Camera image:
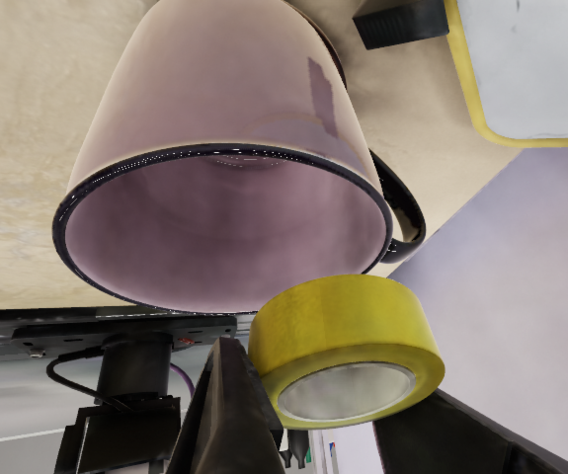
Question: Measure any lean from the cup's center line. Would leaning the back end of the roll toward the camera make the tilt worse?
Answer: Yes

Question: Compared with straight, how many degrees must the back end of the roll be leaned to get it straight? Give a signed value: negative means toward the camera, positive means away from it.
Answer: +15.1°

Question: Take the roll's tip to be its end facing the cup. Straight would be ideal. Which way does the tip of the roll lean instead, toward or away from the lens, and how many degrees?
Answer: Away from the lens, 15.1°

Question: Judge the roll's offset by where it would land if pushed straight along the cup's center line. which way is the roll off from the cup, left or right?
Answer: right

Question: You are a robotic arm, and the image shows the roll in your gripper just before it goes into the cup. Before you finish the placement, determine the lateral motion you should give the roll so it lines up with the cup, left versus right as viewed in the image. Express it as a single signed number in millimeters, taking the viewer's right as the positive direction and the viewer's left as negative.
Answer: -23 mm

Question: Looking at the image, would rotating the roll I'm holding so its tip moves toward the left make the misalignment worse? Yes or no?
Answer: No

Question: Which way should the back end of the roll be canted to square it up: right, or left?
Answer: It should be canted right.
